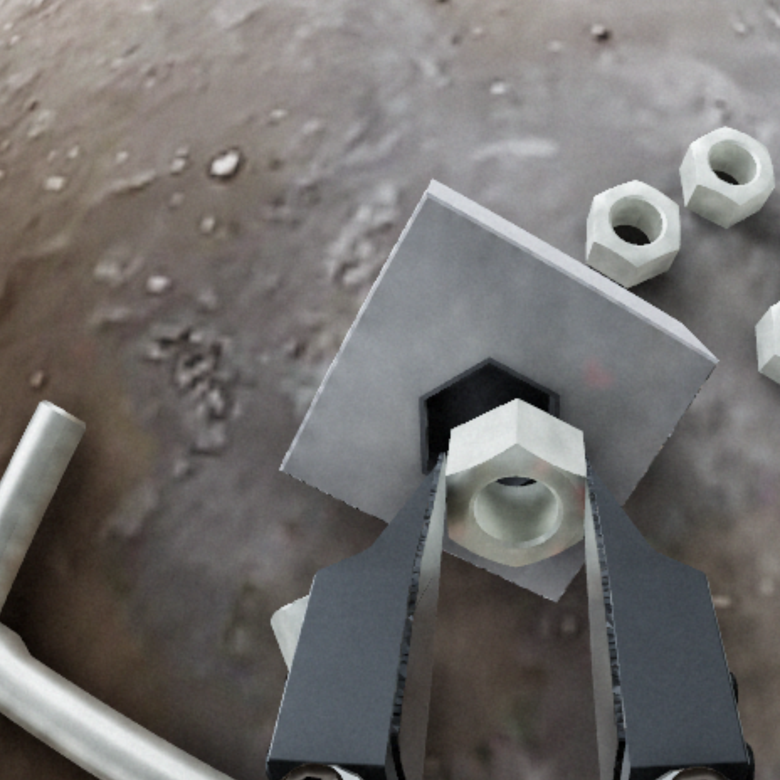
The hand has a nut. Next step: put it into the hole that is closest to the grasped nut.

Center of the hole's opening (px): (489, 434)
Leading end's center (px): (516, 455)
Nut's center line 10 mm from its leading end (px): (516, 495)
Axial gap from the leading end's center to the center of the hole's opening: 4.1 mm
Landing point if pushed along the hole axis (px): (515, 445)
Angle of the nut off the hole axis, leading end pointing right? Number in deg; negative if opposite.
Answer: +5
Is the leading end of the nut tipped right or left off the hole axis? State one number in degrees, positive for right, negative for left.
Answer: +5
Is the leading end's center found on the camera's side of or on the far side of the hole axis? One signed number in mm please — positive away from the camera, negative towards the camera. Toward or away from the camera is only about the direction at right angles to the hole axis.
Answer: +2.4
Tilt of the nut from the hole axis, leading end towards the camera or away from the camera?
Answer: Towards
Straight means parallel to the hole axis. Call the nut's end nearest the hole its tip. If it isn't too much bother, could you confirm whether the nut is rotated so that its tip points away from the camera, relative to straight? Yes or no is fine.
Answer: No
